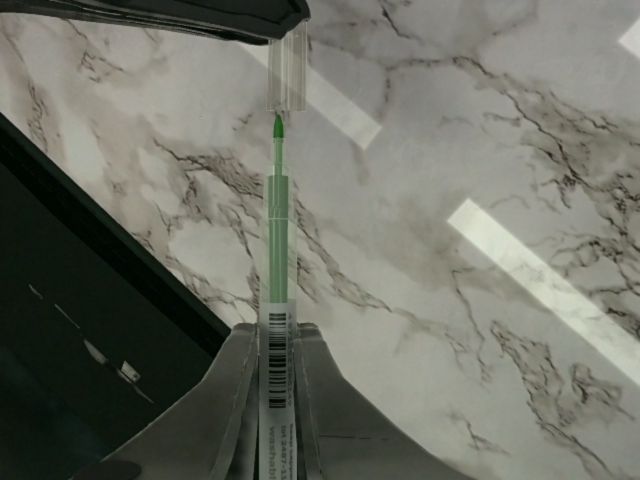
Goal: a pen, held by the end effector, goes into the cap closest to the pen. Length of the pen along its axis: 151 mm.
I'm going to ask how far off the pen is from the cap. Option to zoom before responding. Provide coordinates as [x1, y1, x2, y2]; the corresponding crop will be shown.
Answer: [230, 90, 350, 210]
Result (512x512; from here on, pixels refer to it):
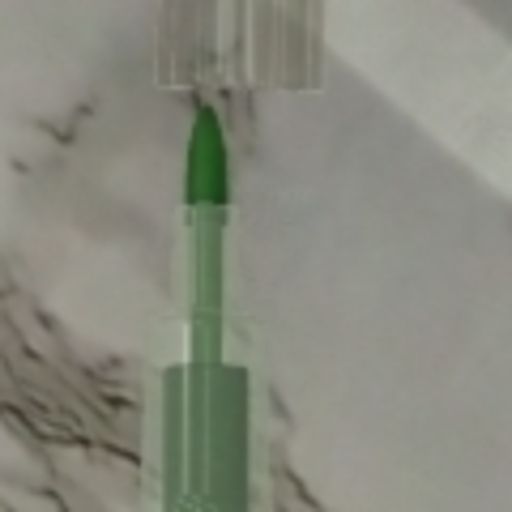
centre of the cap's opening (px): [240, 88]
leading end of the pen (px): [206, 103]
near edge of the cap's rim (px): [241, 87]
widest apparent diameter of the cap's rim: 137 px
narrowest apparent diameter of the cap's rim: 2 px
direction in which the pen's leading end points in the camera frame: [0.00, -1.00, -0.03]
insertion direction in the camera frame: [0.03, -0.98, -0.21]
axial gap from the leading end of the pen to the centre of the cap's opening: 1 mm
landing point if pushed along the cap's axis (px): [207, 86]
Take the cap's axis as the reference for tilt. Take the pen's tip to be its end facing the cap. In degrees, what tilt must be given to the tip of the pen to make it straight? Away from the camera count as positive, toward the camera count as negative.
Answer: -10°
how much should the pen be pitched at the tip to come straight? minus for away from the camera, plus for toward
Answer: +10°
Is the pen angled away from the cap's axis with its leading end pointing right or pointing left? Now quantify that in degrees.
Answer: left, 1 deg
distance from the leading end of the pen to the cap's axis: 4 mm
